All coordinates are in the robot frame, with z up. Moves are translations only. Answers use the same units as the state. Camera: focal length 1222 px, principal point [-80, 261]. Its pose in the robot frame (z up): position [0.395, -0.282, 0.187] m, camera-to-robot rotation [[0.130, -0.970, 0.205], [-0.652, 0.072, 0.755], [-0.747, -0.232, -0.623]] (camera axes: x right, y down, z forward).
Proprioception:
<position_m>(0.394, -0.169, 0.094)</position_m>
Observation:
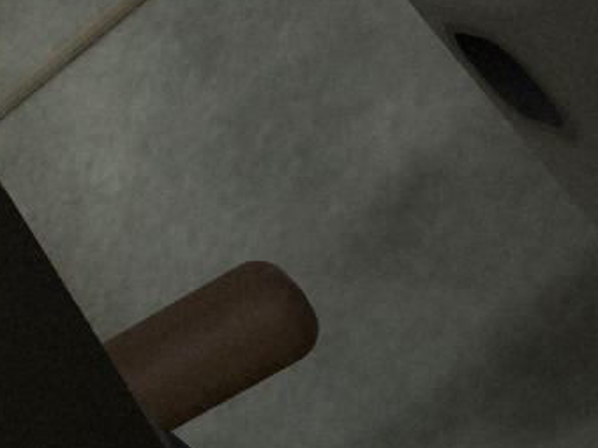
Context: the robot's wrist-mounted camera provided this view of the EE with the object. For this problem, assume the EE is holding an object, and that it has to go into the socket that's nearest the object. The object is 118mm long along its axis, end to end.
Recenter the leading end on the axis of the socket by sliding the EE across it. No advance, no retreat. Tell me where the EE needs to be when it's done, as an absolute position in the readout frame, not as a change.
(0.396, -0.168, 0.097)
